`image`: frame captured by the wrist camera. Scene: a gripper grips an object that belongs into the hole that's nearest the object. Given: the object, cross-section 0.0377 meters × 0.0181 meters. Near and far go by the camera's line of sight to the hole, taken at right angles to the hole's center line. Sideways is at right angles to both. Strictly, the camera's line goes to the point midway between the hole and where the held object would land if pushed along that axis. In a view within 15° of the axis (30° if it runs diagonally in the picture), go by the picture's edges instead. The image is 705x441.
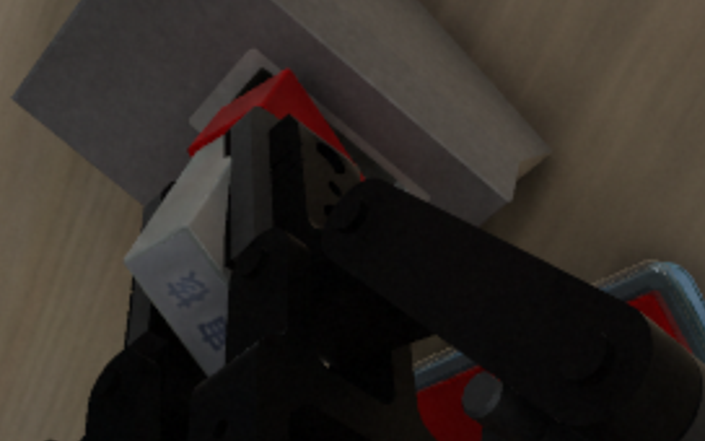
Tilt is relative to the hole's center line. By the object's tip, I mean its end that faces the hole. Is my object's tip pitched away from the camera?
Yes.
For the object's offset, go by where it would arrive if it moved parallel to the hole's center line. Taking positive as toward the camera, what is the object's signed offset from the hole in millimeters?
+2.0 mm
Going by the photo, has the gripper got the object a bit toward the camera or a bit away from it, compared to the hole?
A bit toward the camera, 2.0 mm.
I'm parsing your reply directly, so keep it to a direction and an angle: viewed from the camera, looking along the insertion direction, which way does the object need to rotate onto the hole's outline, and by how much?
counterclockwise 16°
